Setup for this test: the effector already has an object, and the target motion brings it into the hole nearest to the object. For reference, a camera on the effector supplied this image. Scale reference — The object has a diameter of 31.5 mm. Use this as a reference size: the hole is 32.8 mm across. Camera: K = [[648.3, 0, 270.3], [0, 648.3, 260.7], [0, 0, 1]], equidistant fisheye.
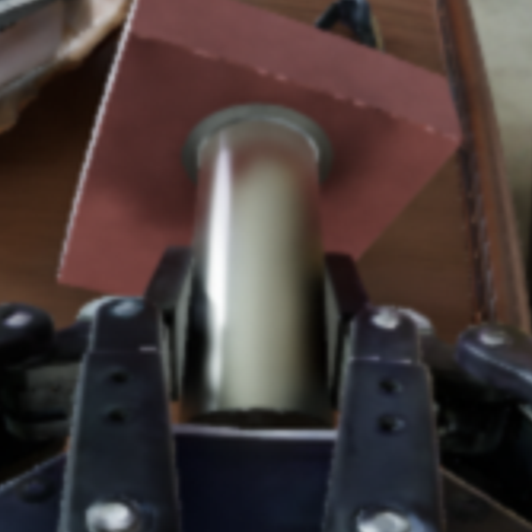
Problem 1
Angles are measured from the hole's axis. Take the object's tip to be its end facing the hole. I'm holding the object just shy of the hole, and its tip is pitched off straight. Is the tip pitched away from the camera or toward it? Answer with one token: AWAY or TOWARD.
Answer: AWAY
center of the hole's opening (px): [257, 160]
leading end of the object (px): [258, 164]
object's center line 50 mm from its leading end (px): [257, 324]
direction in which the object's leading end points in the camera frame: [-0.01, -0.80, 0.60]
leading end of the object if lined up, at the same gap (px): [257, 165]
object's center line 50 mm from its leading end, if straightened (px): [259, 328]
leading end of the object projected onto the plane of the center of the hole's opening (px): [258, 159]
